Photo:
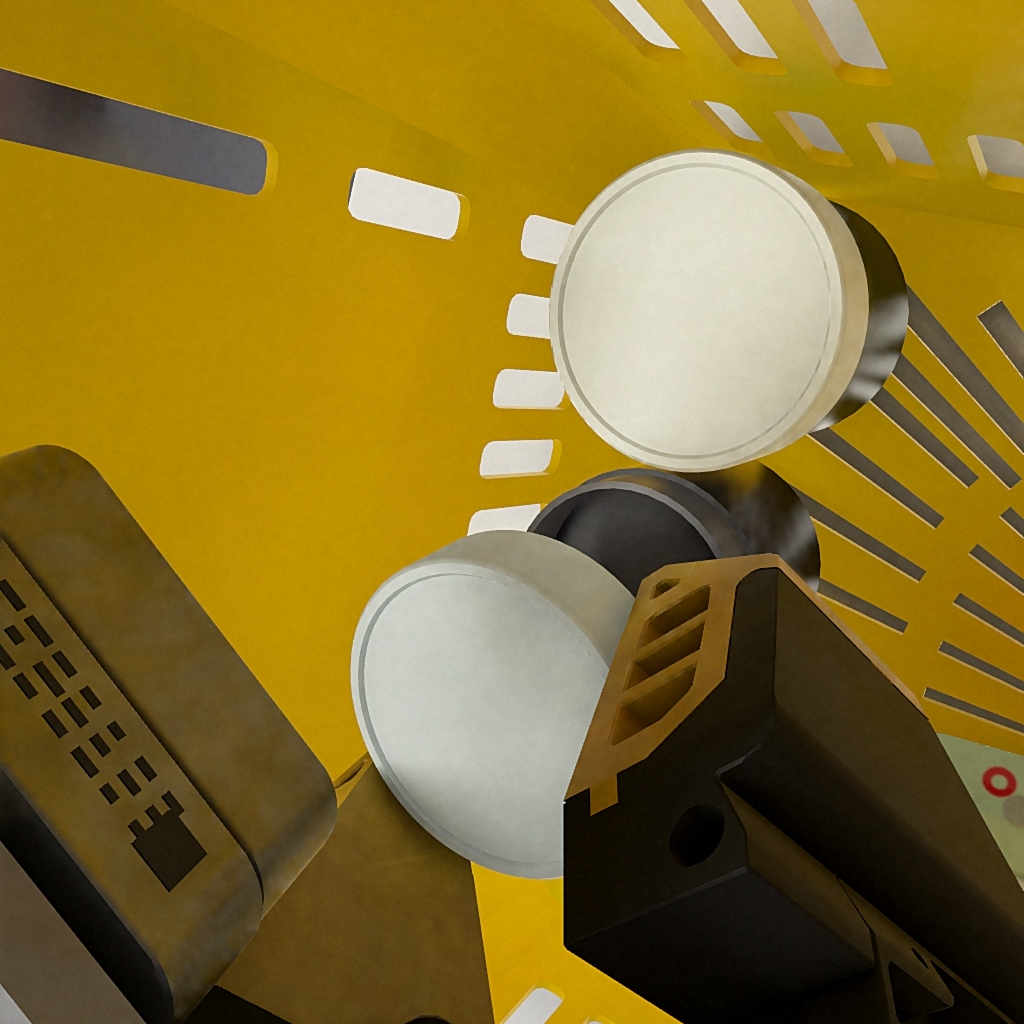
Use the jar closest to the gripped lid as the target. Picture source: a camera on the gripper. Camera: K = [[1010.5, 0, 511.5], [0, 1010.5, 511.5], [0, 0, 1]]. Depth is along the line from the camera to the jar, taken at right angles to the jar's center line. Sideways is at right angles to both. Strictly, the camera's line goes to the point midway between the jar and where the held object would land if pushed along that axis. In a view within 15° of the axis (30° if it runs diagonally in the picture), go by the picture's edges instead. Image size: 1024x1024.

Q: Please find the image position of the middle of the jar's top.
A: (617, 604)
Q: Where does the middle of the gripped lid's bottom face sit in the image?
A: (531, 685)
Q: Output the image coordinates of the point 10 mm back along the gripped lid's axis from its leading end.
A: (499, 711)
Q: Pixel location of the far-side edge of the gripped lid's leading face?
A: (430, 737)
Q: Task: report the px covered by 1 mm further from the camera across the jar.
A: 4.5
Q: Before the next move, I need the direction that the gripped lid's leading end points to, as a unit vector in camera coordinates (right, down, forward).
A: [0.53, -0.28, 0.80]
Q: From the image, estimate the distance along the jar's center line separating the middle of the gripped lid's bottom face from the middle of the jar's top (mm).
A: 34 mm
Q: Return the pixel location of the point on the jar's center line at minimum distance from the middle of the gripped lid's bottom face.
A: (527, 650)
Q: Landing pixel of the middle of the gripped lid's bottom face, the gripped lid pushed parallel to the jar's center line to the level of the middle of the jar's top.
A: (620, 634)
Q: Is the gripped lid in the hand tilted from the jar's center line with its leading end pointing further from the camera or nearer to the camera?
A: nearer
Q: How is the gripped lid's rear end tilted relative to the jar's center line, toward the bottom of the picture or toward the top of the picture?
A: down
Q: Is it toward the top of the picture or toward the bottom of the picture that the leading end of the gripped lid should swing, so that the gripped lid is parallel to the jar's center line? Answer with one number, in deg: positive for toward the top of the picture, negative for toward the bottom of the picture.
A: -6
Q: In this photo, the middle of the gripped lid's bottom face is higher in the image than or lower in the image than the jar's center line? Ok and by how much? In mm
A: lower, 5 mm
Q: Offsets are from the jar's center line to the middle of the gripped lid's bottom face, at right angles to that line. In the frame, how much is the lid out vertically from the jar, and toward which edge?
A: 5 mm, toward the bottom edge
